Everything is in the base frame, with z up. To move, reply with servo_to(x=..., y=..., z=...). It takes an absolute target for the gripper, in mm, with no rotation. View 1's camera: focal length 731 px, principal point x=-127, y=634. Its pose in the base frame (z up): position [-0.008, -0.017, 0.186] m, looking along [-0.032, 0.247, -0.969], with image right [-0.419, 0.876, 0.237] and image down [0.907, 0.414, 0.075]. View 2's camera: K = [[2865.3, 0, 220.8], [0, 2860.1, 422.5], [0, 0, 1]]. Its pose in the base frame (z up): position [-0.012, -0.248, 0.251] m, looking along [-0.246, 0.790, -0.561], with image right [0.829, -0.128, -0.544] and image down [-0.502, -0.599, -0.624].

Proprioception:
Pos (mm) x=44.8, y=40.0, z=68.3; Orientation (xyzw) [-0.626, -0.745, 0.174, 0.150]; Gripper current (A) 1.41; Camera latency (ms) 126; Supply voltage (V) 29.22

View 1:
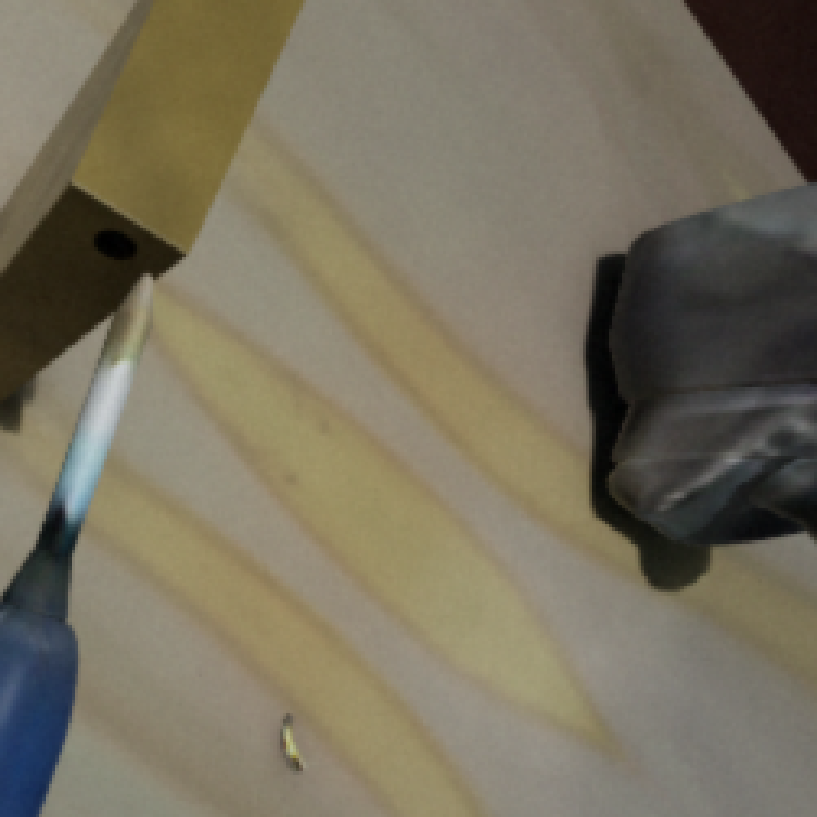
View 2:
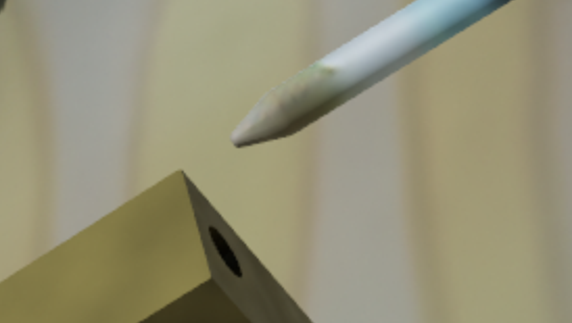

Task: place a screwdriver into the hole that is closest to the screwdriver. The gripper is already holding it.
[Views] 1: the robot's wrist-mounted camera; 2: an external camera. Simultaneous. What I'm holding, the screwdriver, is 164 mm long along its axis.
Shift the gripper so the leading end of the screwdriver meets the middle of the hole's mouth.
servo_to(x=37.0, y=36.9, z=58.7)
